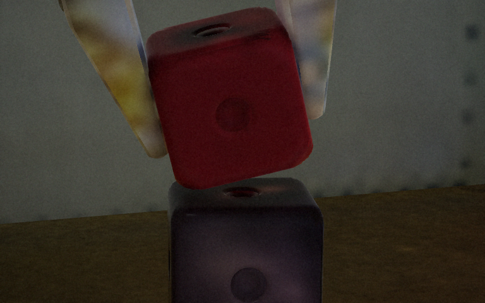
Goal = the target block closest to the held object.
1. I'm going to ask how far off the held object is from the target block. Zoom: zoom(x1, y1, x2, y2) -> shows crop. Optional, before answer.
zoom(110, 0, 390, 280)
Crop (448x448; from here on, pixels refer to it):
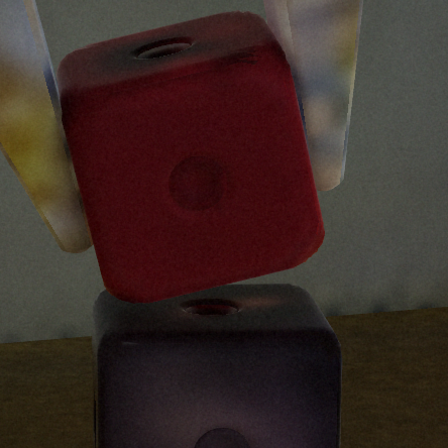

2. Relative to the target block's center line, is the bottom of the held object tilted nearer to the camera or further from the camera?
Further

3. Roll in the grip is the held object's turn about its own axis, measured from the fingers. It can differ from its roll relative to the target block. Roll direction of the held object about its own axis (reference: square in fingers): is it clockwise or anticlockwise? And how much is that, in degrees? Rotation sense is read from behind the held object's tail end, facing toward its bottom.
Clockwise, 1.0 degrees

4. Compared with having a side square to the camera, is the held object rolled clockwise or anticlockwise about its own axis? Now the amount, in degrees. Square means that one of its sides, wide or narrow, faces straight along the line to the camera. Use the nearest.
Anticlockwise, 1.3 degrees

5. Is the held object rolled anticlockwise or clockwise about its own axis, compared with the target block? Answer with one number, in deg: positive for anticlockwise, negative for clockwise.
-0.5

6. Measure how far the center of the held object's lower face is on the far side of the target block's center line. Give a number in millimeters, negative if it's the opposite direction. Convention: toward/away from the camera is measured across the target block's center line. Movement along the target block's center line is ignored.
+1.9

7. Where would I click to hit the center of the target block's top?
[209, 304]

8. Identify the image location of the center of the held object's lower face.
[211, 253]

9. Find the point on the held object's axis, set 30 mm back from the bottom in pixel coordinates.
[167, 67]

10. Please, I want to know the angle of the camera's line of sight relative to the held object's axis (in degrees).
70.0 degrees

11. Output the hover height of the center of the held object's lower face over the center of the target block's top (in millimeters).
7.5 mm

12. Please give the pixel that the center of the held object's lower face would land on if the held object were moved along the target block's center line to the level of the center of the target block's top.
[211, 301]
